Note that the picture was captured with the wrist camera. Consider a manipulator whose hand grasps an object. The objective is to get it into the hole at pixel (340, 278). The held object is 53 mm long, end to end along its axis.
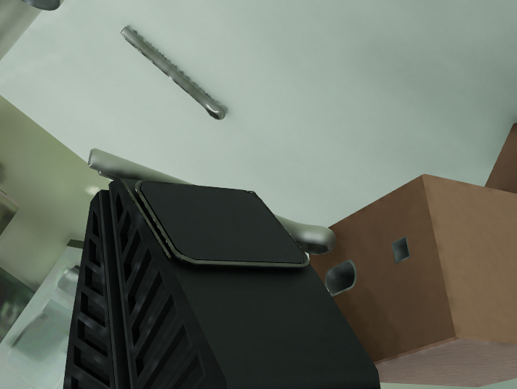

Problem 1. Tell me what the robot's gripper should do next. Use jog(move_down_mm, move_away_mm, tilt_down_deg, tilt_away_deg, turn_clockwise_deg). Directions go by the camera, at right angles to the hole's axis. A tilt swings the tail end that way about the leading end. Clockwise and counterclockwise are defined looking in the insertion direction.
jog(6.1, 2.6, 9, -1, 0)
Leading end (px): (331, 245)
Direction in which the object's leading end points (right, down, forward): [0.85, 0.35, 0.40]
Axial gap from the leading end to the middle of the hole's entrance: 5 mm
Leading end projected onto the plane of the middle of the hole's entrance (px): (351, 248)
